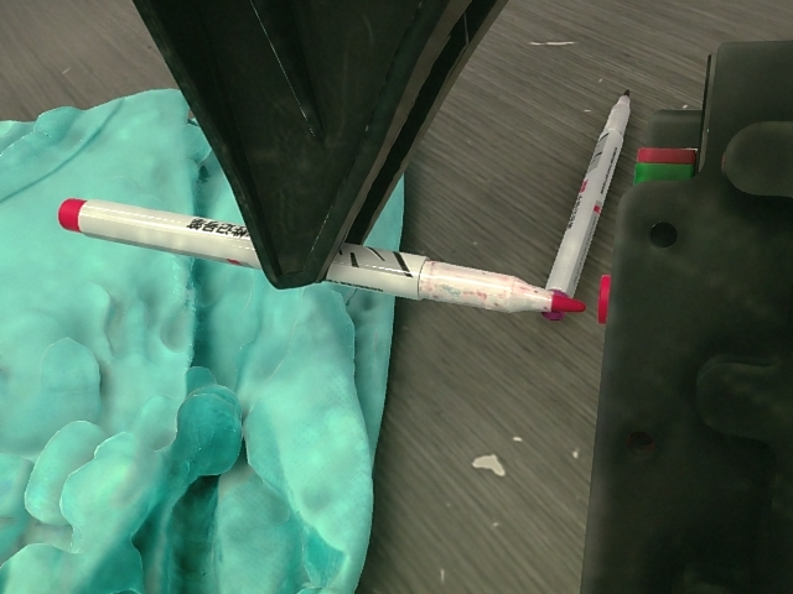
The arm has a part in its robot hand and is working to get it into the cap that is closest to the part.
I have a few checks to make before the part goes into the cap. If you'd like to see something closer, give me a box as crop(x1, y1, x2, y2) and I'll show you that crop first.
crop(450, 260, 630, 440)
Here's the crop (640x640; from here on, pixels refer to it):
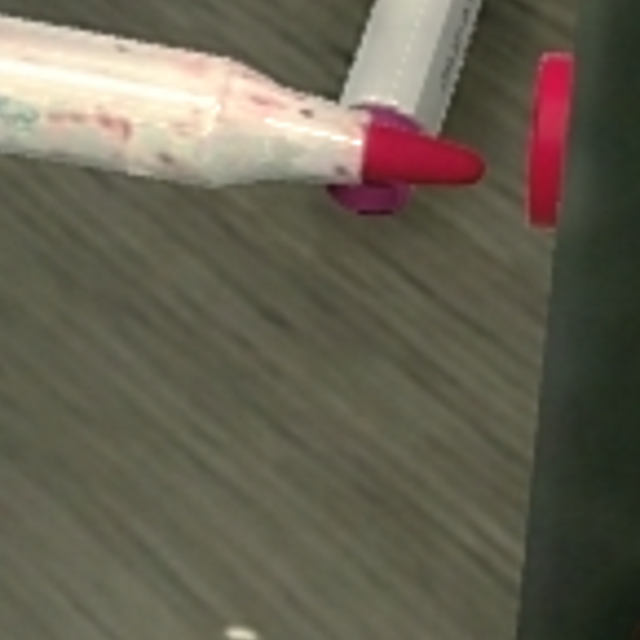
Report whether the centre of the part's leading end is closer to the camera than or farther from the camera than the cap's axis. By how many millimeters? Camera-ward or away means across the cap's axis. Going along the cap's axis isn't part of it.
Hard to tell from this view: somewhere between 25 mm closer and 0 mm. A closer look or another angle would help.
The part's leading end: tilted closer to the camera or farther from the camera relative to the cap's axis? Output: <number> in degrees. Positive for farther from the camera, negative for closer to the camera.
2
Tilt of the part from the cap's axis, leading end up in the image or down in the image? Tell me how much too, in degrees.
Down, 5°
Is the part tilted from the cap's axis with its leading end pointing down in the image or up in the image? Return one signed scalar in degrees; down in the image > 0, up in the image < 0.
5
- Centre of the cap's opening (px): (535, 140)
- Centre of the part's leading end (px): (484, 171)
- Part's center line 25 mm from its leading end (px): (78, 97)
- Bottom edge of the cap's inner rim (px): (528, 214)
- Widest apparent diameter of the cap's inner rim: 148 px
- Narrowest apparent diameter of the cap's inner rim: 7 px
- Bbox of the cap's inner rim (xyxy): [527, 67, 542, 214]
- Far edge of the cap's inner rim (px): (538, 141)
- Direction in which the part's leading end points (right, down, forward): [0.94, 0.18, -0.29]
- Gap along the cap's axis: 3 mm
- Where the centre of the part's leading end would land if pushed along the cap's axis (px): (528, 175)
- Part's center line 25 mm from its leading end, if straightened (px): (75, 134)
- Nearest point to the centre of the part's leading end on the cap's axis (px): (492, 137)
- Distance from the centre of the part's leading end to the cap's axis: 5 mm
